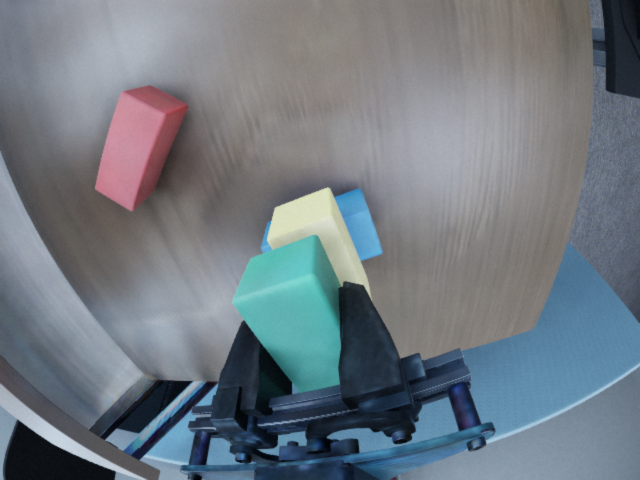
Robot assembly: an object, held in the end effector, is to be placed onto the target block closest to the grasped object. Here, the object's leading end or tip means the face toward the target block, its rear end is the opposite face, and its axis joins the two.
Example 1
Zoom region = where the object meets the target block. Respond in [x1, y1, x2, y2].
[150, 130, 420, 400]
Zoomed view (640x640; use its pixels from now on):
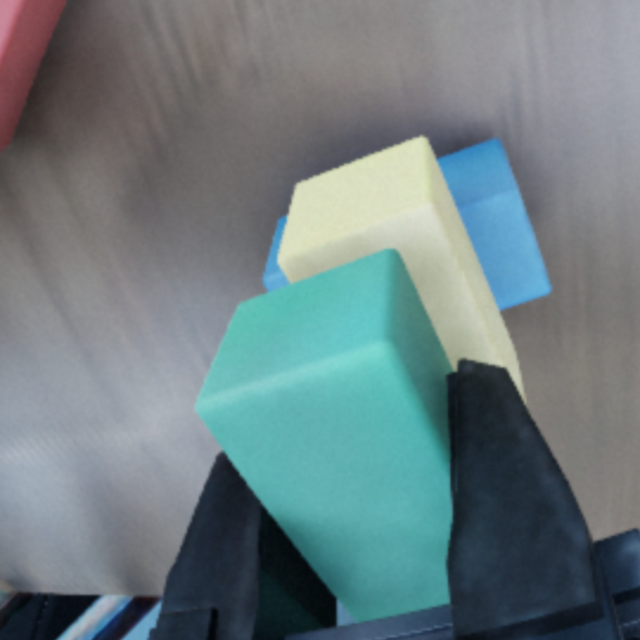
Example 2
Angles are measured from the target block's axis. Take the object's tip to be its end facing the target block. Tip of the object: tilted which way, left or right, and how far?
2° to the right
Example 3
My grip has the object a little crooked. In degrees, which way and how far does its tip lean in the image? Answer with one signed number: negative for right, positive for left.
-2°
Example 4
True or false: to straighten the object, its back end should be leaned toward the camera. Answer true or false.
false
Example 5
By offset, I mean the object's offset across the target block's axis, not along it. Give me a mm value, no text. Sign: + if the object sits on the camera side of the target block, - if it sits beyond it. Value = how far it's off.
-5
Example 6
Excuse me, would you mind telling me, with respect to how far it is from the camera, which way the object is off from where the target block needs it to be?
Too far from the camera
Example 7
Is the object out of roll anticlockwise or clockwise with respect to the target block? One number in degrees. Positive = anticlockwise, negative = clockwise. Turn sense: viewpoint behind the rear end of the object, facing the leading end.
0
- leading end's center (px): (385, 408)
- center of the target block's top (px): (418, 361)
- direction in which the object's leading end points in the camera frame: [0.02, -0.44, 0.90]
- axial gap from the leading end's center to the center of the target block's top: 8 mm
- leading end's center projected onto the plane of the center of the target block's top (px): (385, 380)
